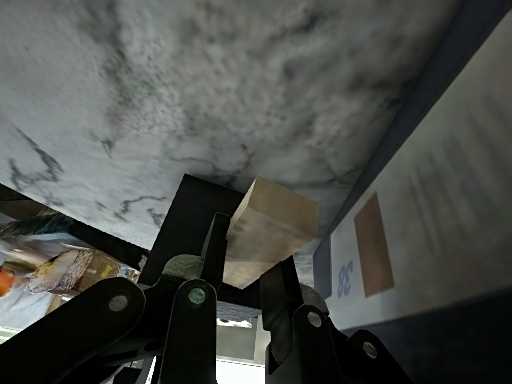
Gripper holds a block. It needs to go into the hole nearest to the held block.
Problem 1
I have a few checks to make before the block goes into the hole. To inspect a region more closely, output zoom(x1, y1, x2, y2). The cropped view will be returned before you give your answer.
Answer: zoom(160, 160, 320, 320)
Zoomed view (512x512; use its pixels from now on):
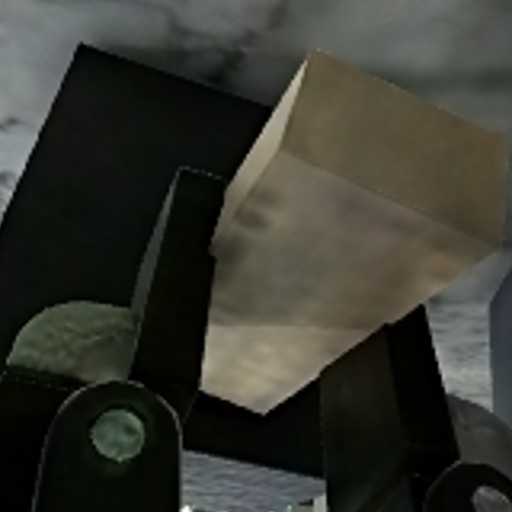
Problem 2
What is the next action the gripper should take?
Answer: Turn the block 8° counterclockwise, as seen from its tail end. Then slide it straight in.
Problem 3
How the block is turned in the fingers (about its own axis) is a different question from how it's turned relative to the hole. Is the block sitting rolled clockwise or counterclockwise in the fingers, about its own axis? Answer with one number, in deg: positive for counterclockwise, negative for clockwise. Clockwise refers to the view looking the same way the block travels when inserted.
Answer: -8
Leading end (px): [213, 351]
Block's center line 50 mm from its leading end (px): [314, 240]
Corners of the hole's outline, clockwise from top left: [145, 299], [281, 334], [268, 427], [120, 393]
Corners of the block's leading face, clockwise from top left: [164, 290], [285, 340], [264, 416], [133, 365]
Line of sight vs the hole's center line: 21°
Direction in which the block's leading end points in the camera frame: [-0.37, 0.56, 0.74]
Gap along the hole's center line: 5 mm
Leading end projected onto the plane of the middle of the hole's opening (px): [206, 359]
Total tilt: 0°
